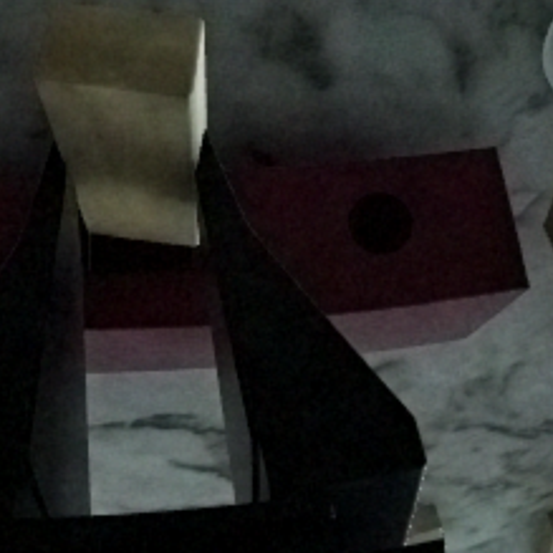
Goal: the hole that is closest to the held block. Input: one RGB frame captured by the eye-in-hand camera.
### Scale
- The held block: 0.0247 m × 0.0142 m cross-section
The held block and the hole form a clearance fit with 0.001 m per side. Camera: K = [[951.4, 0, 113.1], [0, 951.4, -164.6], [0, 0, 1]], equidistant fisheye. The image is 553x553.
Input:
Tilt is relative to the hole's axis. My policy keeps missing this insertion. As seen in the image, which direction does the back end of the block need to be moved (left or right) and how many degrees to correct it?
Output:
Right, 5 degrees
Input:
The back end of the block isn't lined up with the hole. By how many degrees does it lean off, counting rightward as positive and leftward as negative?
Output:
-5°
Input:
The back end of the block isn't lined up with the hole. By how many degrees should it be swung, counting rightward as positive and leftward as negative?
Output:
+5°
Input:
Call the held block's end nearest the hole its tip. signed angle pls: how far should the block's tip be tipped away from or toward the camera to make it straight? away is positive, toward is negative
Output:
-2°
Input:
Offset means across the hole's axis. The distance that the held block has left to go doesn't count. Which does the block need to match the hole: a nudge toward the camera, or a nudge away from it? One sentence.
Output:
It needs a nudge toward the camera.
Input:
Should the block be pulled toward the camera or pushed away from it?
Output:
pulled
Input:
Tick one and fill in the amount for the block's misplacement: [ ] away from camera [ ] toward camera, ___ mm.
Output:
Away from camera, 1.9 mm
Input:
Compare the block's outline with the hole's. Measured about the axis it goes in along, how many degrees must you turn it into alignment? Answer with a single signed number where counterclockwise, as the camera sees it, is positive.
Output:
+12 degrees
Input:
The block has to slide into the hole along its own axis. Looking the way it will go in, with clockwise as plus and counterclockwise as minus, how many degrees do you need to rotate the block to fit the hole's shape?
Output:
-12°
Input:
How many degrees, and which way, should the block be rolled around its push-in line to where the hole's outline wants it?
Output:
12° counterclockwise.
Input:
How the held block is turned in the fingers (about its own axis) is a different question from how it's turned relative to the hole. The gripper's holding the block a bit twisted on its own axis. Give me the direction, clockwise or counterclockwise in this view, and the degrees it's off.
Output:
Clockwise, 13°
